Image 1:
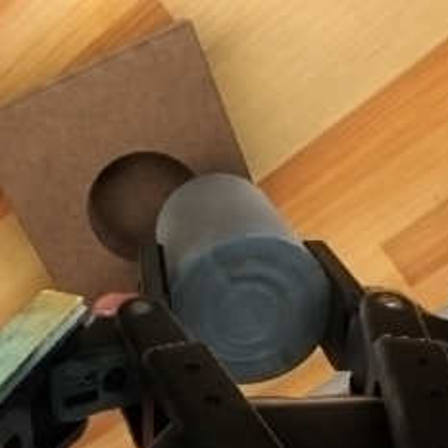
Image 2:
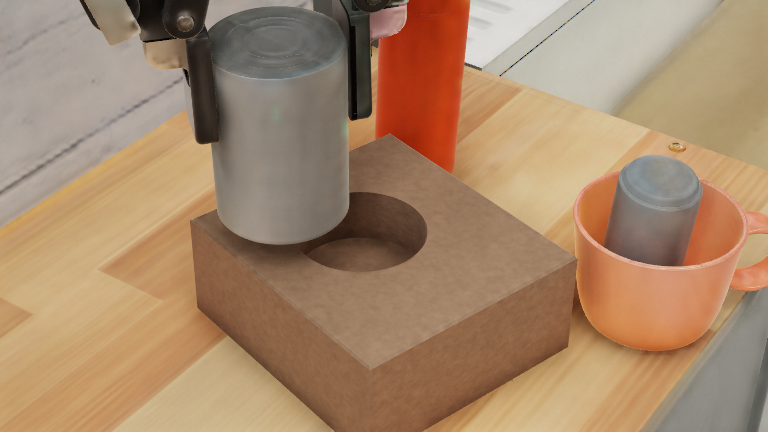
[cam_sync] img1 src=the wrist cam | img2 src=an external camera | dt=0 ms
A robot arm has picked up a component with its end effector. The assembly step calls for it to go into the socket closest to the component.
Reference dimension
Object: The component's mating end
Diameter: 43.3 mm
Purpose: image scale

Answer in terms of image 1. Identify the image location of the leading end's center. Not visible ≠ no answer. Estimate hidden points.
[215, 231]
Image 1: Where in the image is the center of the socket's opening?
[146, 209]
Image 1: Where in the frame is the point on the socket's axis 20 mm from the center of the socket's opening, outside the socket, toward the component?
[147, 228]
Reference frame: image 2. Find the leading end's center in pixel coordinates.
[283, 204]
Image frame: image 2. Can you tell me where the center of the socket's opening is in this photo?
[360, 230]
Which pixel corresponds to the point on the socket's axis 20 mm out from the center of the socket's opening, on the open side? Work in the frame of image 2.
[360, 180]
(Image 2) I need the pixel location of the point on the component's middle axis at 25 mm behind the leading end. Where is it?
[279, 141]
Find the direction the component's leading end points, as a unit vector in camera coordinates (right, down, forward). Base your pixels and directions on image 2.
[0.00, 0.80, 0.60]
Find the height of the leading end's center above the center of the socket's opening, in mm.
12.3
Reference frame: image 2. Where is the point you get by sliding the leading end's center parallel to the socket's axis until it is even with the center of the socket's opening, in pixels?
[284, 234]
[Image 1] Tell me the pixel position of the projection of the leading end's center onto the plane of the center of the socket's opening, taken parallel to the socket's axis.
[211, 219]
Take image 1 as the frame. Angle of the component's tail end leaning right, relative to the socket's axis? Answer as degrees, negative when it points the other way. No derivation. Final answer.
1
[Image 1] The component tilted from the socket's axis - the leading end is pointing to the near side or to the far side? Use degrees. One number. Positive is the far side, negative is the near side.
1
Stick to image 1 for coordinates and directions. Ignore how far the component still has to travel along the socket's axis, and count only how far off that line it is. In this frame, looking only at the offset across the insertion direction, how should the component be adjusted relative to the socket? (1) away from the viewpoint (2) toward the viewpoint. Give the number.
2
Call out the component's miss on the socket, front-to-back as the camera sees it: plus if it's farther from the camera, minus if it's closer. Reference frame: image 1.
+8.8 mm
